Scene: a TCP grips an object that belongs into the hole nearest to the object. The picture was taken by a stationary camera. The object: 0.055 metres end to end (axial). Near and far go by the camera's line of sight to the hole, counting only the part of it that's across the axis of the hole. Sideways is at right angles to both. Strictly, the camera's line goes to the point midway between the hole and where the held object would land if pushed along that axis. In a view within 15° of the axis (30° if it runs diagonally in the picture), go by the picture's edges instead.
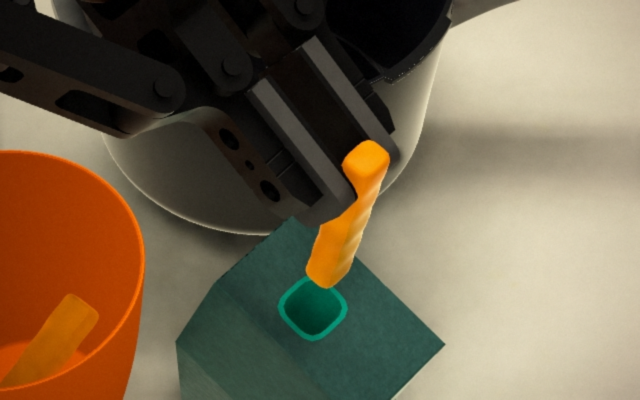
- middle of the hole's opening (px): (312, 307)
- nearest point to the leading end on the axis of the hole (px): (337, 275)
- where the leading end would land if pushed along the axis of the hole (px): (302, 303)
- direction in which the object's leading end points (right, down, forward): [-0.18, 0.53, 0.83]
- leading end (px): (326, 271)
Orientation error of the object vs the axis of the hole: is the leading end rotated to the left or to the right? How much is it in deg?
right, 9 degrees
